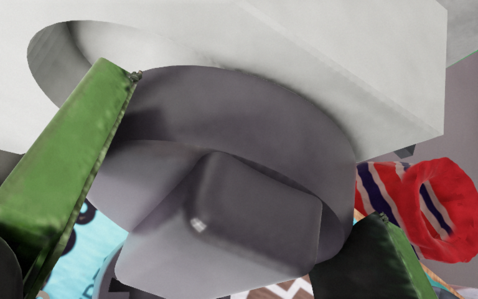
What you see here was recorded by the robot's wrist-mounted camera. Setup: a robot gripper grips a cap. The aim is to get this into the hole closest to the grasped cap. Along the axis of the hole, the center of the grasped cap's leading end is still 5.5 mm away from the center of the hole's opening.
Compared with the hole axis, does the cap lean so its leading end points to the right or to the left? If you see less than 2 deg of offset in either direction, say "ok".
ok
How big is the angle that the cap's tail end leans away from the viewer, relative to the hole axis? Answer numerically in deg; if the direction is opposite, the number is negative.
-8
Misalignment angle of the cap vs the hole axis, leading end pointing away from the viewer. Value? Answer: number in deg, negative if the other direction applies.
8
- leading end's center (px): (224, 159)
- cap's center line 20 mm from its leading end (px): (202, 235)
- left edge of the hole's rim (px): (30, 70)
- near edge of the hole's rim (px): (168, 38)
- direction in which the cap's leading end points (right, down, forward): [0.22, -0.81, 0.55]
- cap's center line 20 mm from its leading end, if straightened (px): (199, 238)
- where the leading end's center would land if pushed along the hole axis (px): (230, 140)
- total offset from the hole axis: 20 mm
